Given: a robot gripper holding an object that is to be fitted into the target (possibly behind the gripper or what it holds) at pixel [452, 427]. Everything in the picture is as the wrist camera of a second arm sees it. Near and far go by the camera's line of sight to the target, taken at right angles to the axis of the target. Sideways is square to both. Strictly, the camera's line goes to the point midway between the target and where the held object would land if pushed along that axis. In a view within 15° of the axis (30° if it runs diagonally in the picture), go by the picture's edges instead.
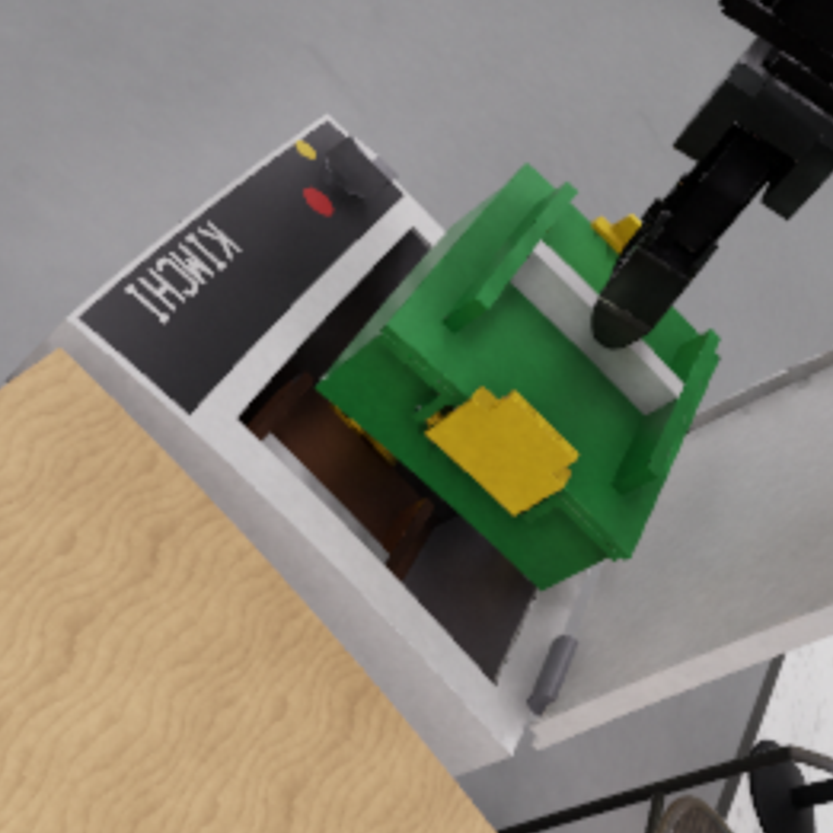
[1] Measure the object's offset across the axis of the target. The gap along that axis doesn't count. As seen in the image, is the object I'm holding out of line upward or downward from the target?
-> upward
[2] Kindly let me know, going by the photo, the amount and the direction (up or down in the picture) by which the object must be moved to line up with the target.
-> Down, 5.7 mm
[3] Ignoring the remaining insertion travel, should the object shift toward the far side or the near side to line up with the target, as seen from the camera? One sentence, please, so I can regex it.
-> It should shift toward the near side.
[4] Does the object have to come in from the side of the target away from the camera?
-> Yes
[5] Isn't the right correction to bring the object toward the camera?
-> Yes
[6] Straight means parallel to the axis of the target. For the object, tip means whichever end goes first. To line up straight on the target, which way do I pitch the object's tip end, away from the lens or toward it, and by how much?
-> Toward the lens, 7°
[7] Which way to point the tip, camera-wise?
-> Toward the camera.
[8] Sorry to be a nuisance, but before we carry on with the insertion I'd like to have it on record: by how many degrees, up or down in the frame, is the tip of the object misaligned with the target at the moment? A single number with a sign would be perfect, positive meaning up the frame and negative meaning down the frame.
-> -4°
